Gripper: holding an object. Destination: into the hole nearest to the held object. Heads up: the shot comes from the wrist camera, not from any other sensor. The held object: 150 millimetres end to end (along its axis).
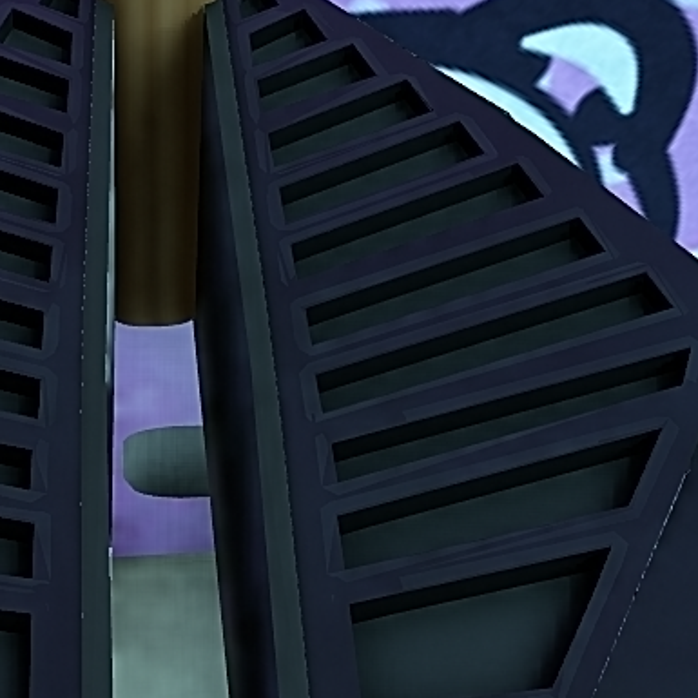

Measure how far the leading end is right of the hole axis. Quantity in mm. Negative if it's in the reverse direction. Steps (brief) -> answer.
Leading end at (154, 312), hole at (193, 460)
Gap along the axis ≈ 12.6 mm
Pushed straight in, it lands at (153, 456)
Its miss has a component of 40.2 px left
Scale that way ≈ 13.87 px/mm
Offset = 40.2 / 13.87 = 2.9 mm
Final answer: -2.9

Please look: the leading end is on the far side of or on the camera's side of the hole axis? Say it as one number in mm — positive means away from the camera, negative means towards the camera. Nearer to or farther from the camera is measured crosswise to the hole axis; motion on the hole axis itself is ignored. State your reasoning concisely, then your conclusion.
Leading end at (154, 312), hole at (193, 460)
Gap along the axis ≈ 12.6 mm
Pushed straight in, it lands at (153, 456)
Its miss has a component of 3.8 px away from the camera
Scale that way ≈ 9.04 px/mm
Offset = 3.8 / 9.04 = 0.4 mm
Final answer: +0.4

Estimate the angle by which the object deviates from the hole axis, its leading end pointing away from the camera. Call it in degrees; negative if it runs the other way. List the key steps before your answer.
Leading end at (154, 312)
10 mm back along its center line: (155, 195)
If it were straight, that would be at (154, 187)
The difference has a component of 7.5 px towards the camera
At about 7.71 px/mm, that's 7.5 / 7.71 = 1.0 mm
Its back end leans asin(1.0 / 10) = 6° that way, so its leading end points away from the camera
Final answer: +6

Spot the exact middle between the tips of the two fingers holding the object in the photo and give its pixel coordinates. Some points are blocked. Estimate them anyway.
(155, 143)

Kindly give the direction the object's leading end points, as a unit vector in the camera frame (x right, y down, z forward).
[-0.05, 0.86, 0.51]
